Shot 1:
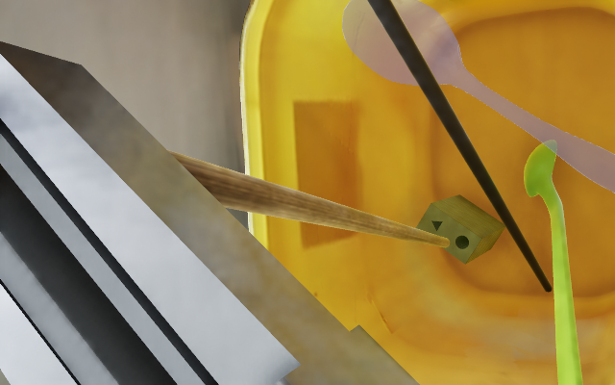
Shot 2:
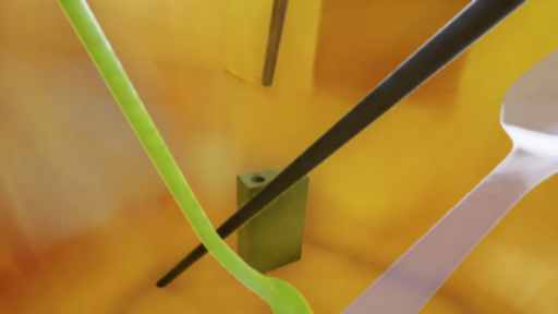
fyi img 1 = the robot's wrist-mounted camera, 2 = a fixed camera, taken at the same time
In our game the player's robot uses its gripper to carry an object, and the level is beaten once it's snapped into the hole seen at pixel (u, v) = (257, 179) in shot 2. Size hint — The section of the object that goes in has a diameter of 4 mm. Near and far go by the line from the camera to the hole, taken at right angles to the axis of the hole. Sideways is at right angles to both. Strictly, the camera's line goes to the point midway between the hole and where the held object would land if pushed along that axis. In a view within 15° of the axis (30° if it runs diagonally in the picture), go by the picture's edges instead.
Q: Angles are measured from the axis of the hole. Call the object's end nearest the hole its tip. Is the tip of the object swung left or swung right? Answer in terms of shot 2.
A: It's swung left.

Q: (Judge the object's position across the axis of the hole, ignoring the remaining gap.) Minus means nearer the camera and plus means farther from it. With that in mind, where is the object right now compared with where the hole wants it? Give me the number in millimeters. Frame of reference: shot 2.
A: -6 mm

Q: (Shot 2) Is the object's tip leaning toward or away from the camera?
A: It's leaning away from the camera.

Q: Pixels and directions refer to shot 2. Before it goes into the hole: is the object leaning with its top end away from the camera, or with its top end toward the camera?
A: toward

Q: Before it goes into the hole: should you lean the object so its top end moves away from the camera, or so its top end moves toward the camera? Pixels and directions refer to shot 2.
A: away

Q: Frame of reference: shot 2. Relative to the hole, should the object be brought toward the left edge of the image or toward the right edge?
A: It should be brought toward the left edge.
